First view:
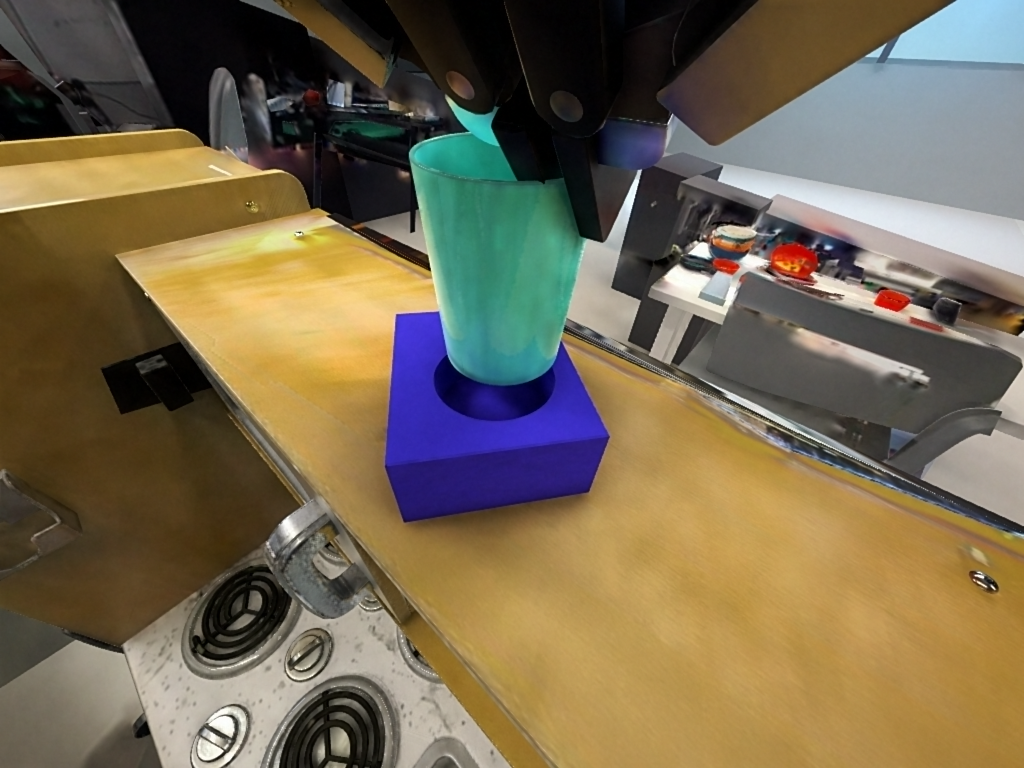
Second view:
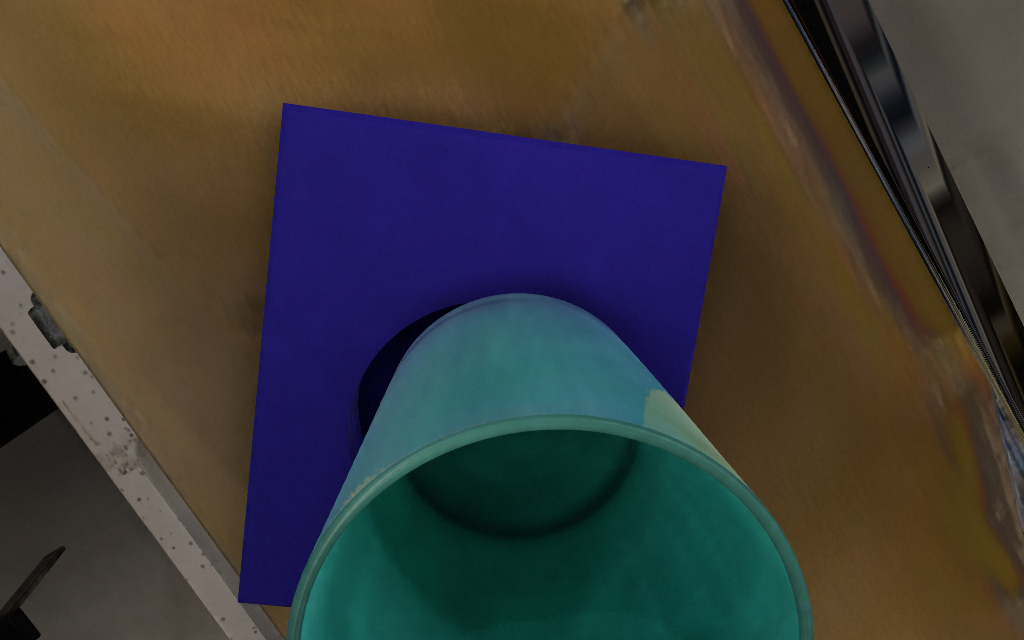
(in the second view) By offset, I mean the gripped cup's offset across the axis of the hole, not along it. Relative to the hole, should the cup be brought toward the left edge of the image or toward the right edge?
It should be brought toward the left edge.
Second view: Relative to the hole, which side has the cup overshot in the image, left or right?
Right
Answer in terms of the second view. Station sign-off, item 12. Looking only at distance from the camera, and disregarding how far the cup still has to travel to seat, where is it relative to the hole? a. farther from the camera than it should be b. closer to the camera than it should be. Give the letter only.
b
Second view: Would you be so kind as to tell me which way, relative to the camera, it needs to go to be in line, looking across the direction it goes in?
Away from the camera
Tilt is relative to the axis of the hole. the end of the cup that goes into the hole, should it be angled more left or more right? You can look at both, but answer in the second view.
left
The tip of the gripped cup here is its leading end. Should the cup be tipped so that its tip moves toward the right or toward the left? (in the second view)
Its tip should move toward the left.
